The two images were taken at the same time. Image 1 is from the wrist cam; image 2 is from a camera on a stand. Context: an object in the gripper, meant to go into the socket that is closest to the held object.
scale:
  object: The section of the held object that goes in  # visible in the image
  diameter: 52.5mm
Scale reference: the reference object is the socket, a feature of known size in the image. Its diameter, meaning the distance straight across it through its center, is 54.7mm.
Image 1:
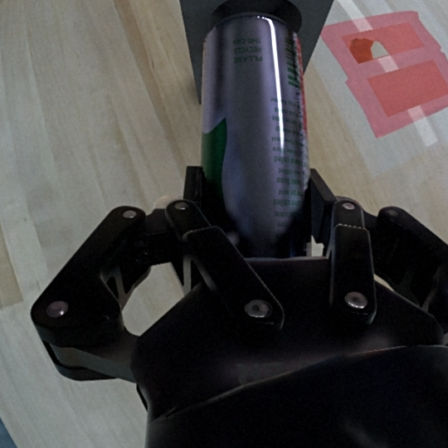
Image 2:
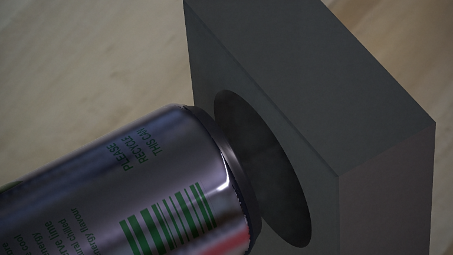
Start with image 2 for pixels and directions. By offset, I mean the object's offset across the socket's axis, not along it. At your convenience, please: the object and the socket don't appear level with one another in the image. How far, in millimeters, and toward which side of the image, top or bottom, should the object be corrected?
Toward the bottom, 4.8 mm

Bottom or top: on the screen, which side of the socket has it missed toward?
top

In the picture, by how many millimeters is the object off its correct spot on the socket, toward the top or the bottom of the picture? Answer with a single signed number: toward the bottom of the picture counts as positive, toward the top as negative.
-4.8 mm

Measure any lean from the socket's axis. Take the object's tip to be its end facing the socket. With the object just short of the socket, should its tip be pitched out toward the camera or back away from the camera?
Back away from the camera

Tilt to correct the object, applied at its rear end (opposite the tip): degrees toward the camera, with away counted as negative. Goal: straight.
2°

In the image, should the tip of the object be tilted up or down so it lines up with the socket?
up
